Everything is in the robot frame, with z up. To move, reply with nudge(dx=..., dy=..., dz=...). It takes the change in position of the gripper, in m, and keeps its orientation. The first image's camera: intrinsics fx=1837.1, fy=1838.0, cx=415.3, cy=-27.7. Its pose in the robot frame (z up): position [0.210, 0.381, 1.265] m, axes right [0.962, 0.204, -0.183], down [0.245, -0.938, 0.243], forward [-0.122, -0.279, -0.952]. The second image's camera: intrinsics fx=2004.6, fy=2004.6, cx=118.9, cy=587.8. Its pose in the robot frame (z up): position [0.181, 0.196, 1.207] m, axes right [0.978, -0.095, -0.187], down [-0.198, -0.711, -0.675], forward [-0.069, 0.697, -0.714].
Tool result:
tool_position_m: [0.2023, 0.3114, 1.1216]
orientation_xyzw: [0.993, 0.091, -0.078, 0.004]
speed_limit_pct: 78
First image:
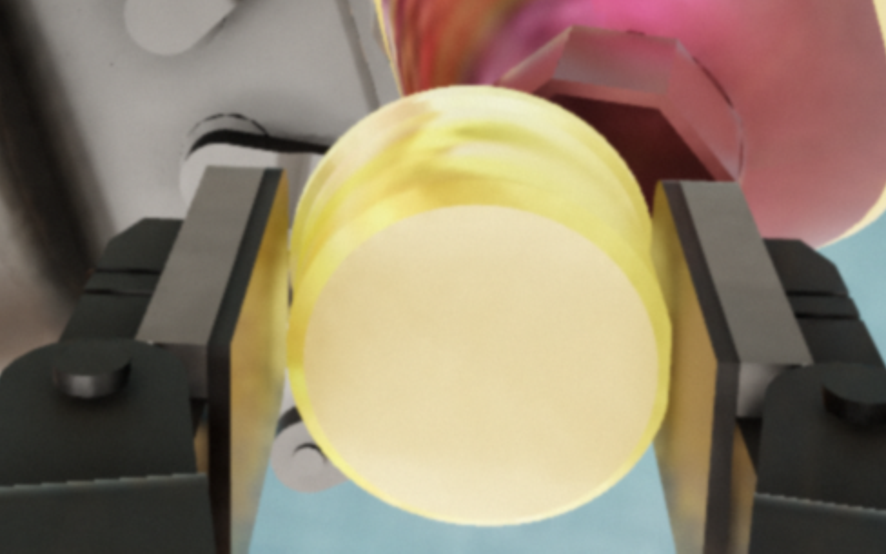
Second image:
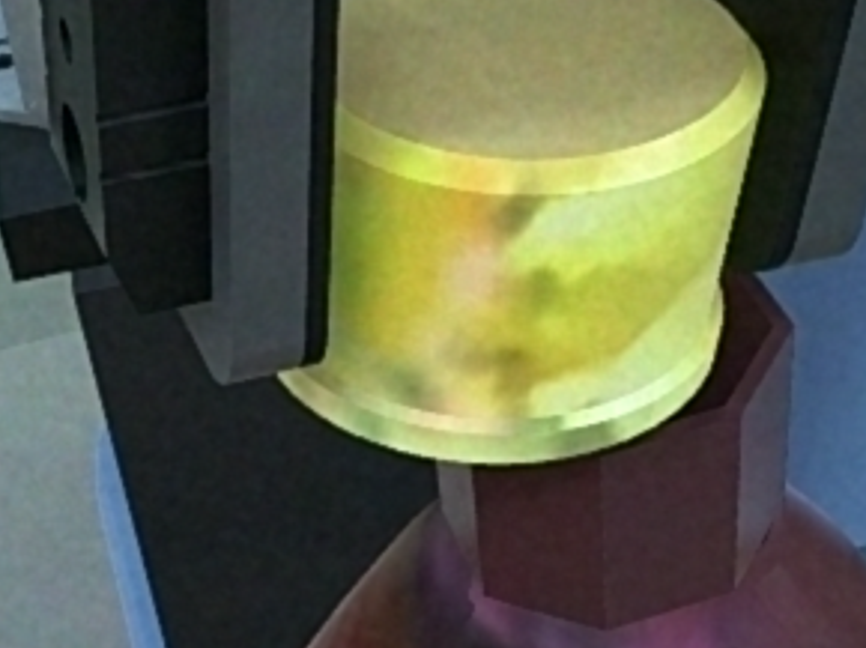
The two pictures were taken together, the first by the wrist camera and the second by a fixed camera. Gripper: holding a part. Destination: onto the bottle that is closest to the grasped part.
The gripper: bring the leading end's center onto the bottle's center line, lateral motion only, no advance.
nudge(dx=0.0098, dy=0.0040, dz=0.0000)
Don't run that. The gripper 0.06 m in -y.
nudge(dx=0.0000, dy=-0.0600, dz=0.0000)
